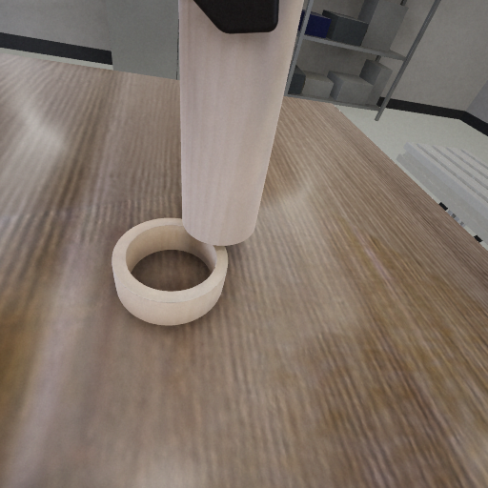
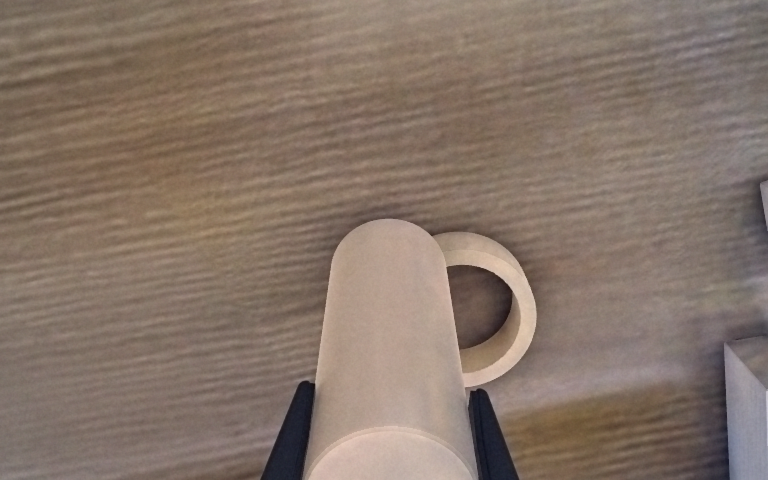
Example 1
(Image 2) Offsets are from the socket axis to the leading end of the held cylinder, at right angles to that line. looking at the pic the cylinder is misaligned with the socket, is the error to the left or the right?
to the left

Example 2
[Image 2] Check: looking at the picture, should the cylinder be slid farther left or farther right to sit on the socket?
Farther right

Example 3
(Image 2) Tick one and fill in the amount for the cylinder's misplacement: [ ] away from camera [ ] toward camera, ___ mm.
Toward camera, 18.1 mm

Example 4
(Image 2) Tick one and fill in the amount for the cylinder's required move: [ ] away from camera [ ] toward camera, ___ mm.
Away from camera, 18.1 mm

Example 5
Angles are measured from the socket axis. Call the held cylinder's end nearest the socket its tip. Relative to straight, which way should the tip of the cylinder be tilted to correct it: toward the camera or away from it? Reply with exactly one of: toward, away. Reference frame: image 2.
away
